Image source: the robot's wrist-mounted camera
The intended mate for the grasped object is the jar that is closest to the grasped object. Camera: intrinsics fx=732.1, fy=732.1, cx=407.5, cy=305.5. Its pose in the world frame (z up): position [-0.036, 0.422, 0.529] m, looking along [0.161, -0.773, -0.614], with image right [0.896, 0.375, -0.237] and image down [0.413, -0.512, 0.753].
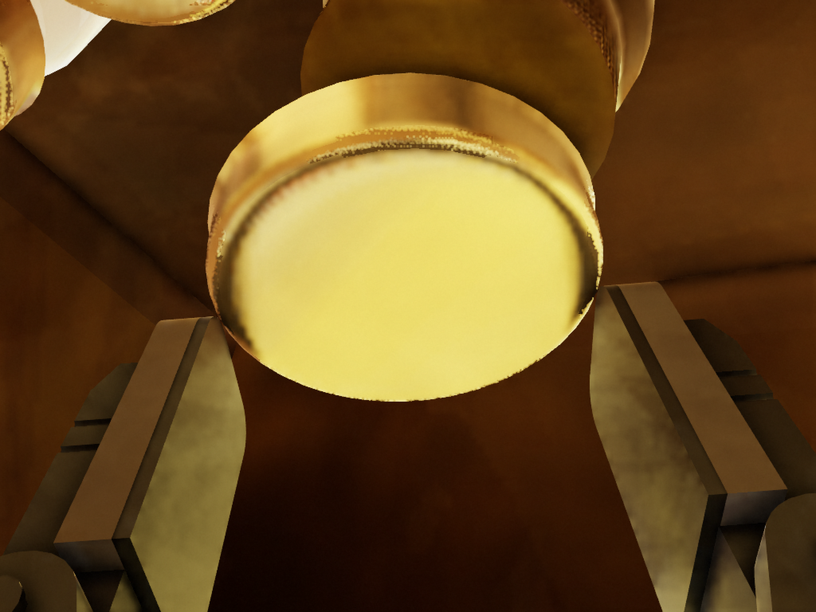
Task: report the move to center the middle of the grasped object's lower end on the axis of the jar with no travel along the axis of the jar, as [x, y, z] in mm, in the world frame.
[-0.9, 10.4, 0.0]

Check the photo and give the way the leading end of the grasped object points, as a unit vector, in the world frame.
[-0.25, -0.13, -0.96]

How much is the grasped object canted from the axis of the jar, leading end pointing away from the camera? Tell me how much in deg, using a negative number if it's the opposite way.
5

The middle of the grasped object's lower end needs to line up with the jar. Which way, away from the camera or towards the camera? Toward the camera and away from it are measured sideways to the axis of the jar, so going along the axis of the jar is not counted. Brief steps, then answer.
Leading end at (403, 238), jar at (451, 116)
Gap along the axis ≈ 14.7 mm
Pushed straight on, it lands at (427, 169)
Its miss has a component of 58.0 px away from the camera
Scale that way ≈ 5.56 px/mm
Offset = 58.0 / 5.56 = 10.4 mm
Answer: Towards

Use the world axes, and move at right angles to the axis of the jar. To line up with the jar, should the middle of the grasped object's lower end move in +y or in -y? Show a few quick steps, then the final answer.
Move right ≈ 0.8 mm, along [0.99, 0.16, 0.00]
Move away from the camera ≈ -10.4 mm, along [0.16, -0.99, 0.00]
y: 0.8 × 0.16 + -10.4 × -0.99 = 10.4 mm
Answer: +y
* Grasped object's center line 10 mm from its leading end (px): (406, 293)
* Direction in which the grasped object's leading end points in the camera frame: [-0.05, -0.76, 0.65]
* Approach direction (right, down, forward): [0.24, -0.75, 0.61]
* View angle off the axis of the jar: 37°
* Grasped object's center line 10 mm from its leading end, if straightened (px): (384, 293)
